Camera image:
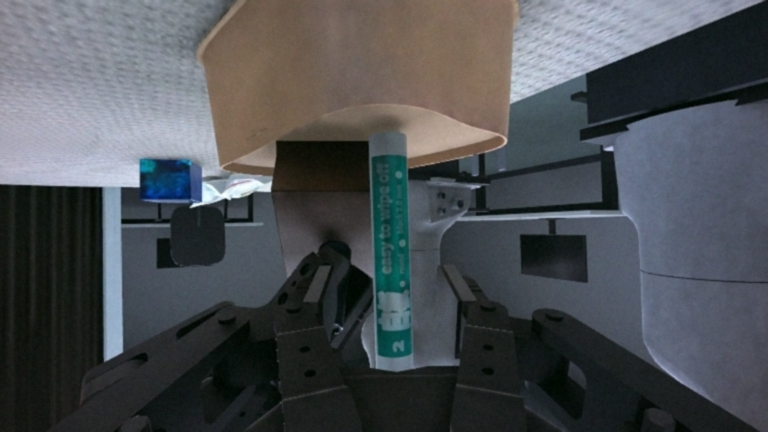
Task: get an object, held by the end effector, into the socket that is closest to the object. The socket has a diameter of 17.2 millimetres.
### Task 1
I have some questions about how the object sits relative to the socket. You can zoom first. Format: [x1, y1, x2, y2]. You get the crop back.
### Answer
[290, 200, 390, 300]
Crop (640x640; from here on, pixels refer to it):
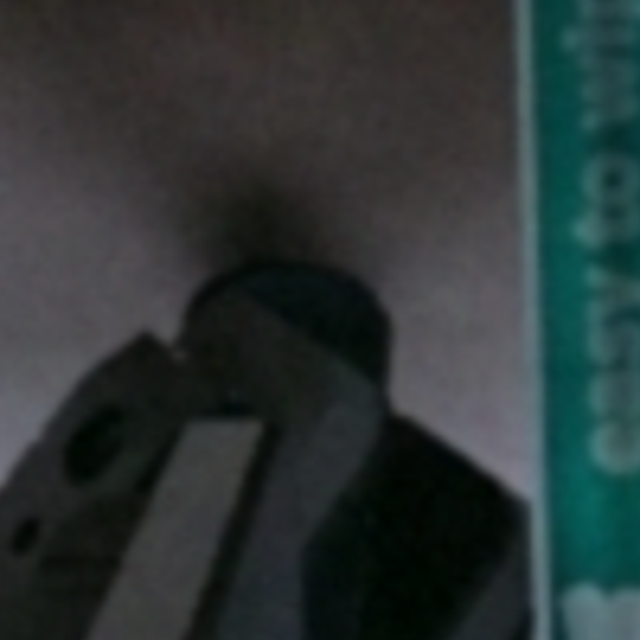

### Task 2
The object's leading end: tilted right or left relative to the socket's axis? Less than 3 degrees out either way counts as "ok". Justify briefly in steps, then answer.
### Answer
Leading end at (299, 325)
10 mm back along its center line: (287, 424)
If it were straight, that would be at (300, 423)
The difference has a component of 12.6 px left
At about 12.47 px/mm, that's 12.6 / 12.47 = 1.0 mm
Its rear end leans asin(1.0 / 10) = 6° that way, so its leading end points right
Answer: right

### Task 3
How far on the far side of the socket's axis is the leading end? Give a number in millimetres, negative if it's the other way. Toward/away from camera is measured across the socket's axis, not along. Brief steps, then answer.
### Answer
Leading end at (299, 325), socket at (283, 324)
Gap along the axis ≈ 1.6 mm
Pushed straight in, it lands at (299, 309)
Its miss has a component of 14.5 px to the near side
Scale that way ≈ 7.22 px/mm
Offset = 14.5 / 7.22 = 2.0 mm
Answer: -2.0
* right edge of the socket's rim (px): (386, 322)
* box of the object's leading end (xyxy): [203, 266, 394, 380]
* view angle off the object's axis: 54 degrees
